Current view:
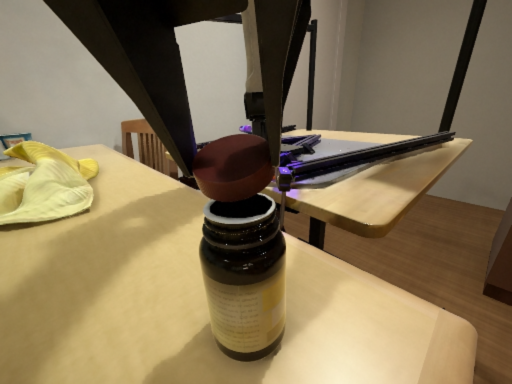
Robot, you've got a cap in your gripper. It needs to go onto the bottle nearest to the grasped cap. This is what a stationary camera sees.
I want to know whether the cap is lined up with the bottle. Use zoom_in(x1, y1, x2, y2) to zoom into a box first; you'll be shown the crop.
zoom_in(180, 110, 330, 260)
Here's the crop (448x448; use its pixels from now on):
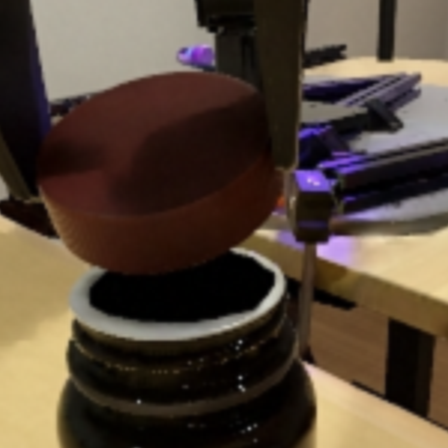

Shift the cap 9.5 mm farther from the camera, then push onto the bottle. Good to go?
No. That move goes the wrong way. Swing the cap's top 10° right and 22° farther from the camera, pivoting on its lower end. Shift the cap 9.5 mm closer to the camera. Then push it straight on.
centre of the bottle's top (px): [177, 282]
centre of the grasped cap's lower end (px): [168, 188]
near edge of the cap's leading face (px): [184, 269]
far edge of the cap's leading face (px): [157, 126]
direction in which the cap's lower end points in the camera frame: [0.17, 0.70, 0.69]
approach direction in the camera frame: [0.04, 0.93, 0.37]
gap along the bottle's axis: 13.7 mm
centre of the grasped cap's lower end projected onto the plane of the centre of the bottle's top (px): [174, 260]
